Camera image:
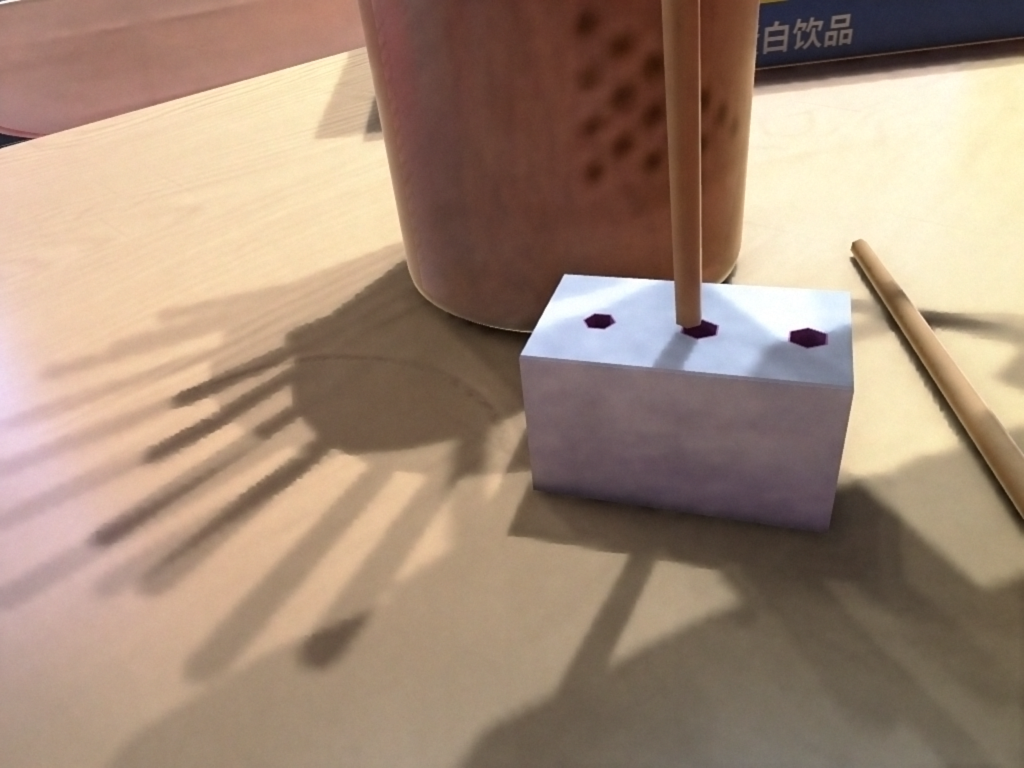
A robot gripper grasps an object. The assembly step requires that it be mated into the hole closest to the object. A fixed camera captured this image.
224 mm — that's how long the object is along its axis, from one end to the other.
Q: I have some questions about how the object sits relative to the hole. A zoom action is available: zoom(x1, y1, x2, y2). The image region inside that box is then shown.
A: zoom(590, 220, 760, 390)
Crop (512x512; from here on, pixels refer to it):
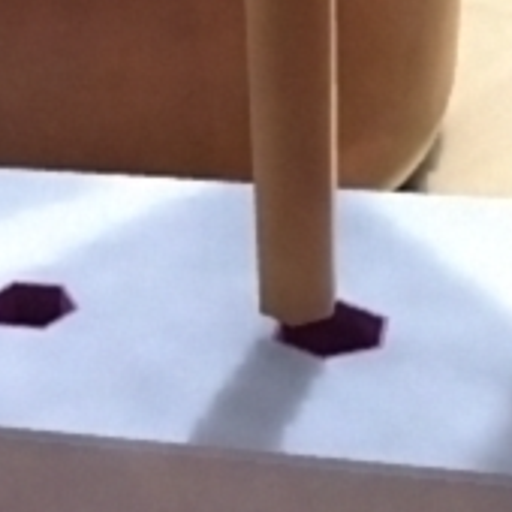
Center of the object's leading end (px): (298, 303)
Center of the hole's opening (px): (330, 328)
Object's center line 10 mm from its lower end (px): (294, 155)
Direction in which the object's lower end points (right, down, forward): [0.16, 0.78, 0.61]
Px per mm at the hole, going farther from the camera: 8.8
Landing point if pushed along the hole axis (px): (297, 335)
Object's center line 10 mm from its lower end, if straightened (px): (303, 150)
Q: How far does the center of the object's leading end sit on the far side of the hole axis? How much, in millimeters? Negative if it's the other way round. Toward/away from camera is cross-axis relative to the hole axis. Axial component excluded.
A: -0.9
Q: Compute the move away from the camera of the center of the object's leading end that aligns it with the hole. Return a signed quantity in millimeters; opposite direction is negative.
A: 0.9
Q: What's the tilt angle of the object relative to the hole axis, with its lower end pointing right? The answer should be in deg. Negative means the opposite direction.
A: 3
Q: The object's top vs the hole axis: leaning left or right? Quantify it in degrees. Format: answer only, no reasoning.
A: 3° left
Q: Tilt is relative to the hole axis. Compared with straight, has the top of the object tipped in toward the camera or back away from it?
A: It has tipped 4 degrees in toward the camera.
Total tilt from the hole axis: 5°
